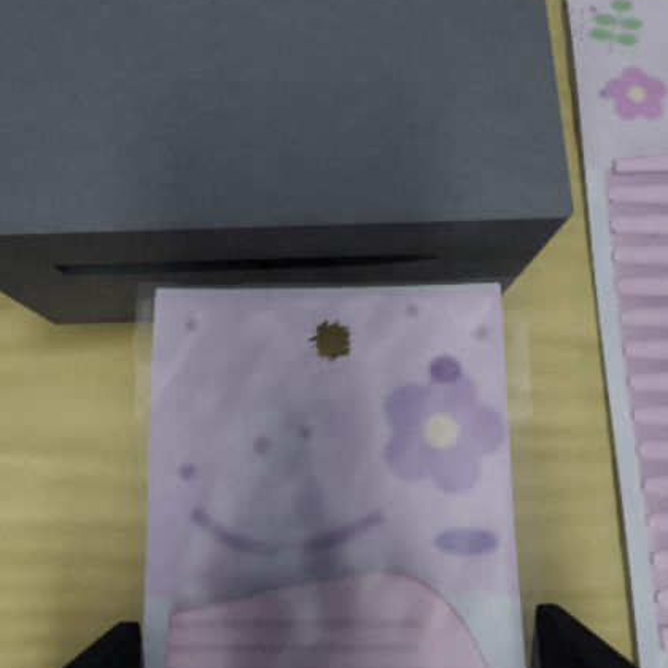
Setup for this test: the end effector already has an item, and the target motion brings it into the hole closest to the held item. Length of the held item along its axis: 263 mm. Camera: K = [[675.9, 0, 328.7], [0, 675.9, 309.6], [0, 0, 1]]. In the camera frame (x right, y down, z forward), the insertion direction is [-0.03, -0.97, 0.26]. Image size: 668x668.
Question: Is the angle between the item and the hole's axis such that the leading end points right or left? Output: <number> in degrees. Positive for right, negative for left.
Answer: 0.1

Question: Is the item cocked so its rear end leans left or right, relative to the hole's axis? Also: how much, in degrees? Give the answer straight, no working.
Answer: left, 0.1 deg

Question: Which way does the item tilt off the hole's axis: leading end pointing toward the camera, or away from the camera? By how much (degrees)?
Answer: toward, 2.1 deg

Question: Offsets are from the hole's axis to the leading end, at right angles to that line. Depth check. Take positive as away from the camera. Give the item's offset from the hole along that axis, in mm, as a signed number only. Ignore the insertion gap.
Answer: -2.9

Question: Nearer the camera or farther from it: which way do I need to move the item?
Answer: Farther from it.

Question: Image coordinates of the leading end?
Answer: (330, 278)

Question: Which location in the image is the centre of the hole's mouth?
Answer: (248, 264)

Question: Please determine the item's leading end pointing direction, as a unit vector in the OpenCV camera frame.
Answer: [-0.03, -0.97, 0.22]

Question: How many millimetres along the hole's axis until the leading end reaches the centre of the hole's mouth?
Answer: 3.6 mm

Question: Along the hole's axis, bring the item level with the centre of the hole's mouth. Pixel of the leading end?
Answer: (330, 258)

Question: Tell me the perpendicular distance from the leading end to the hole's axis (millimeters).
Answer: 14.3 mm
